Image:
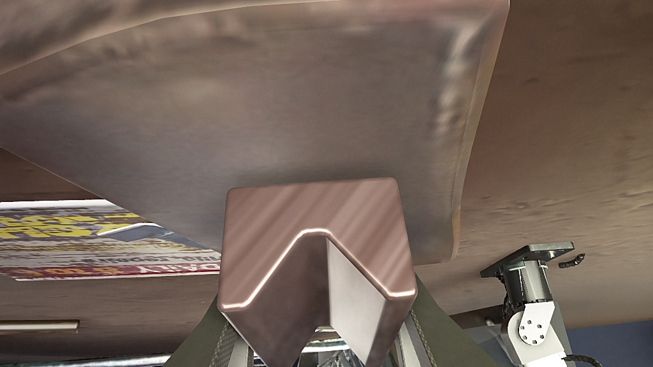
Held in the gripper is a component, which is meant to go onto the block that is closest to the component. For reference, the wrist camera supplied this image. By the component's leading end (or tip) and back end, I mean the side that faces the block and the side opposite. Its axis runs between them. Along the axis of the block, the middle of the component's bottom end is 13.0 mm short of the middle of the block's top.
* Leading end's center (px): [318, 249]
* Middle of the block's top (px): [320, 225]
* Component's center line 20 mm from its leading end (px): [321, 297]
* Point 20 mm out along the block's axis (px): [323, 270]
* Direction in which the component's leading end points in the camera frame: [-0.06, -0.83, 0.56]
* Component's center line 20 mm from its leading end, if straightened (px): [321, 299]
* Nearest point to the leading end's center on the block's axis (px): [322, 254]
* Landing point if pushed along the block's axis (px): [316, 218]
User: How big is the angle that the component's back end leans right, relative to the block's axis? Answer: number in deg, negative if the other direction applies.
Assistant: 0.0
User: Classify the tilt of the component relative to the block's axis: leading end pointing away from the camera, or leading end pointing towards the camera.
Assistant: Away
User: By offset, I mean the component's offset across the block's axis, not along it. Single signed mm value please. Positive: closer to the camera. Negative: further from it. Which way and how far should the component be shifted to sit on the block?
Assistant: -9
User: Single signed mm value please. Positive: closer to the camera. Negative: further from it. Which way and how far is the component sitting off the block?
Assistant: 9
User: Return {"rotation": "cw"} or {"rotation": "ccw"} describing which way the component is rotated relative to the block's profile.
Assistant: {"rotation": "cw"}
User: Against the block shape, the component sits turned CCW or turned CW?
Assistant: CW
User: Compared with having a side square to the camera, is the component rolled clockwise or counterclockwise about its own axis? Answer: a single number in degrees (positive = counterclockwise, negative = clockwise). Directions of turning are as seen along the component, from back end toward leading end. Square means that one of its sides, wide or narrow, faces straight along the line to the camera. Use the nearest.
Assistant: 1.1
